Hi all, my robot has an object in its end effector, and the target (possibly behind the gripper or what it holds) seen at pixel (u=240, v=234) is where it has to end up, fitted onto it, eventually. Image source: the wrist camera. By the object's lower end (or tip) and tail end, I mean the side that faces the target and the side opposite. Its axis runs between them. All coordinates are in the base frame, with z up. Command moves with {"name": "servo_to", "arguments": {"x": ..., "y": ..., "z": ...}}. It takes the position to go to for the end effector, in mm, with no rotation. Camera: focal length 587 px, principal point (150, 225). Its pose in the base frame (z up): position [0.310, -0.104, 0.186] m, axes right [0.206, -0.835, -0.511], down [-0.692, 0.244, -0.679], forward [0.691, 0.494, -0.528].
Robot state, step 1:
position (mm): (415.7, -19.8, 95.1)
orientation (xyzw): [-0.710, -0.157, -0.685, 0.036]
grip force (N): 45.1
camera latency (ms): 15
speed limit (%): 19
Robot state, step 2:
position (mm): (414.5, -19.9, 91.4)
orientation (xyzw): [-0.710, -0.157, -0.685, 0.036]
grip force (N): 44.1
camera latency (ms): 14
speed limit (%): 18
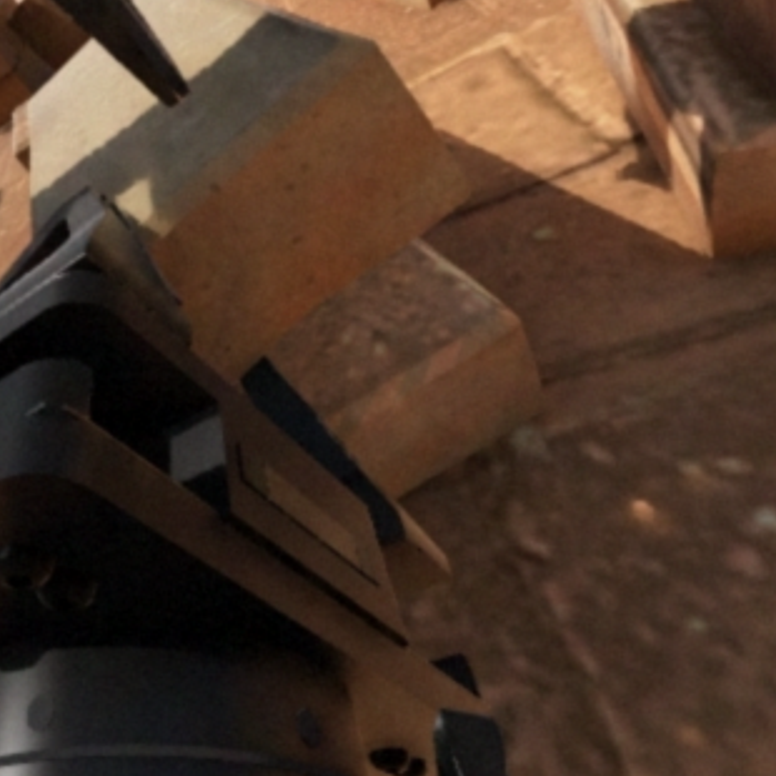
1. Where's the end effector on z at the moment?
91.4 mm
